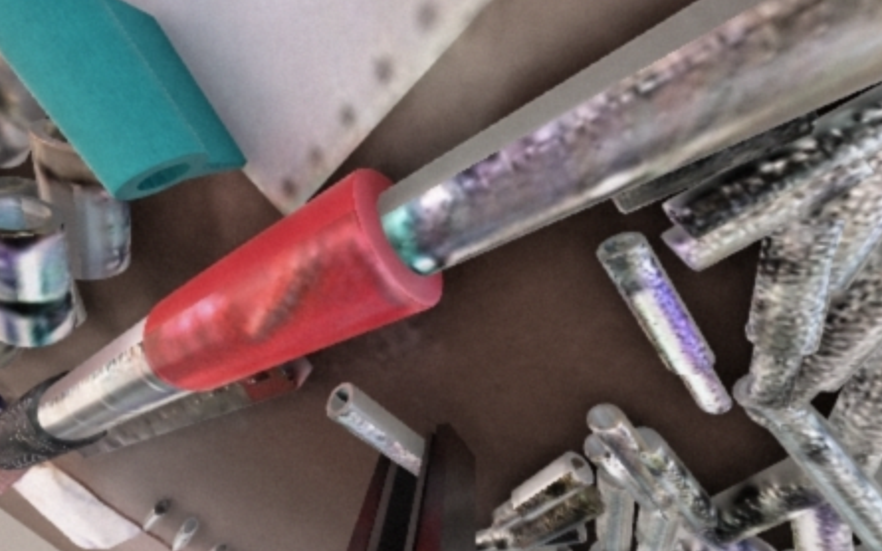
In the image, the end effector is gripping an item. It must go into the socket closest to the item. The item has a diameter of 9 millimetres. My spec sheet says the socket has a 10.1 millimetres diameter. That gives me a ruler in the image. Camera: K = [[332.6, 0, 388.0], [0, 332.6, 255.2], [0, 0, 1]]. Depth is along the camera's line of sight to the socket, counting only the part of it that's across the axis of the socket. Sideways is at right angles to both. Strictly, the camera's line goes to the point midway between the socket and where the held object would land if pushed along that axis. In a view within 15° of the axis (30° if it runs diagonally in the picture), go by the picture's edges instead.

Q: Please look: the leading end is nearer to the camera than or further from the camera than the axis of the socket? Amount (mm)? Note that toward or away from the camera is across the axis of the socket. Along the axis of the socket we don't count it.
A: Further, 1.9 mm

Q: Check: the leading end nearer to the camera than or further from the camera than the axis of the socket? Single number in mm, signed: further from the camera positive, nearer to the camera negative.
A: 1.9

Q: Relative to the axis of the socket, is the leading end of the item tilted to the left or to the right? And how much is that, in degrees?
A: Left, 14°

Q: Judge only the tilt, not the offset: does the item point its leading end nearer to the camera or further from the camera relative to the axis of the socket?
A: Nearer

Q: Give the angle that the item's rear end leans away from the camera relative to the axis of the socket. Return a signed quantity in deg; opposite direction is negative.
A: 10
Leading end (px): (339, 399)
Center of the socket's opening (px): (165, 176)
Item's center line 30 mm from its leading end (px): (409, 449)
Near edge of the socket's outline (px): (159, 170)
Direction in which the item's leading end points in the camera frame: [-0.59, -0.67, -0.46]
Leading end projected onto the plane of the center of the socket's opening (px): (177, 173)
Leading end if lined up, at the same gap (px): (334, 409)
